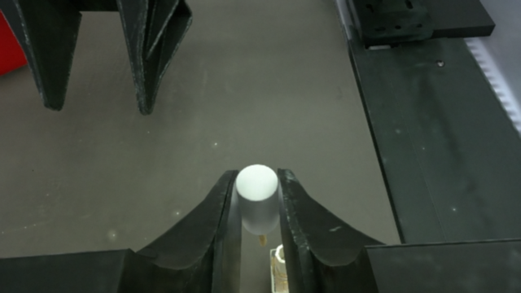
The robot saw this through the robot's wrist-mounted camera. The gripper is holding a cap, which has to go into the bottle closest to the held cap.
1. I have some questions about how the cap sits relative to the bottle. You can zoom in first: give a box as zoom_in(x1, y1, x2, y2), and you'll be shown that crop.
zoom_in(220, 183, 330, 293)
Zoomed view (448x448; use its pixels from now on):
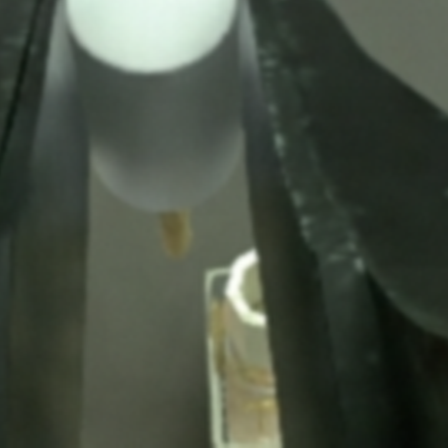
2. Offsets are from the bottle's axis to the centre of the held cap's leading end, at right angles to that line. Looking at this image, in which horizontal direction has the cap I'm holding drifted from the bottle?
To the left.
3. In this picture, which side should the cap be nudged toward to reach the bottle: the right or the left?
It should be nudged toward the right.
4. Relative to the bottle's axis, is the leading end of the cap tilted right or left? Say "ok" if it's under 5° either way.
ok
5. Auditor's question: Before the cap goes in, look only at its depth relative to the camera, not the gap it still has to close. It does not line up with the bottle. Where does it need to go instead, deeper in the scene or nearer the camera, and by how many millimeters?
Deeper in the scene, 5.2 mm
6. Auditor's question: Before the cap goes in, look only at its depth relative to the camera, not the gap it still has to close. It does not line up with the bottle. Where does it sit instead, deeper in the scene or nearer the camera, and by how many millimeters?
Nearer the camera, 5.2 mm
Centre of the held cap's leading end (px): [177, 248]
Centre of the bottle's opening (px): [269, 287]
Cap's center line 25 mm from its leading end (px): [166, 150]
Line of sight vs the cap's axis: 22.5°
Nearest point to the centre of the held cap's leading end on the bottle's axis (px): [267, 198]
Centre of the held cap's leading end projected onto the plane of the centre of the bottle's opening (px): [189, 332]
